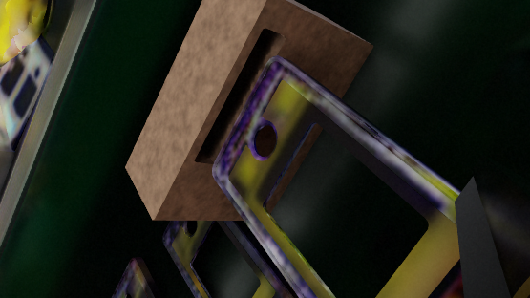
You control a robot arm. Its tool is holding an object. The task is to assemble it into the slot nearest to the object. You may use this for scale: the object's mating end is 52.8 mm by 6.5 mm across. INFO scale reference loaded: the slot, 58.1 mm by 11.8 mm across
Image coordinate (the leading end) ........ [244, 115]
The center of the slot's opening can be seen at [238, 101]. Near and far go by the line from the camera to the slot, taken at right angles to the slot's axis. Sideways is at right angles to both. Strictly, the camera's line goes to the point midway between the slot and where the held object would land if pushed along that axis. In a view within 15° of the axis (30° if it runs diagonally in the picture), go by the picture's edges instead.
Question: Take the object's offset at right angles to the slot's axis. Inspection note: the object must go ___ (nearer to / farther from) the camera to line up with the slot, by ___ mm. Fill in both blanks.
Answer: Nearer to, 1.7 mm
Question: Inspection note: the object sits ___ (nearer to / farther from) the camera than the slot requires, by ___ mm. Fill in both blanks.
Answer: Farther from, 1.7 mm
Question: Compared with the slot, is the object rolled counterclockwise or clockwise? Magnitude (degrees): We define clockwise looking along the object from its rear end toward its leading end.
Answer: counterclockwise, 0.6°
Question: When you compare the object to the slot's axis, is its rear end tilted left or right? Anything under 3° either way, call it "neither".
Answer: neither
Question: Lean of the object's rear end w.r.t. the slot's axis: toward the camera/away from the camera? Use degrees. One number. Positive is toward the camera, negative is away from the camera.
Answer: 0.7
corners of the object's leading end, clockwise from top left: [269, 54], [282, 58], [222, 170], [209, 168]
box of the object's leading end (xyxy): [209, 54, 282, 170]
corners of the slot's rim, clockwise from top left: [264, 27], [286, 37], [217, 164], [193, 162]
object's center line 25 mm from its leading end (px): [281, 154]
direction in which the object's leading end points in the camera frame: [-0.51, -0.53, 0.68]
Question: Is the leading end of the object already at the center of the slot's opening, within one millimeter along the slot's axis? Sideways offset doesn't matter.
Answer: no
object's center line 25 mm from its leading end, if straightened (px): [282, 155]
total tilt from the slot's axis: 0.7°
